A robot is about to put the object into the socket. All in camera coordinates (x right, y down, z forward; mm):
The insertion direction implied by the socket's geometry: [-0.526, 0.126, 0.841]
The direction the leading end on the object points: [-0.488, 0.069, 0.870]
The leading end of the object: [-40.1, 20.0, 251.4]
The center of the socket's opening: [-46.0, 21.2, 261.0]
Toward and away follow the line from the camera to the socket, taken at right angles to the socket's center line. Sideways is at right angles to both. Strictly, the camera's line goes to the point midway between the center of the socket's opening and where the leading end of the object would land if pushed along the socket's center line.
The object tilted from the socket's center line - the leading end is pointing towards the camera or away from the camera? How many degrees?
3° away
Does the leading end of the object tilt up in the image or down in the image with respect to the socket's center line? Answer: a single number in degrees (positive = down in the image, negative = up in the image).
-3
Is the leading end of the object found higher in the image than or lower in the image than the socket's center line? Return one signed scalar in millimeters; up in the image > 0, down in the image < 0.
-0.3
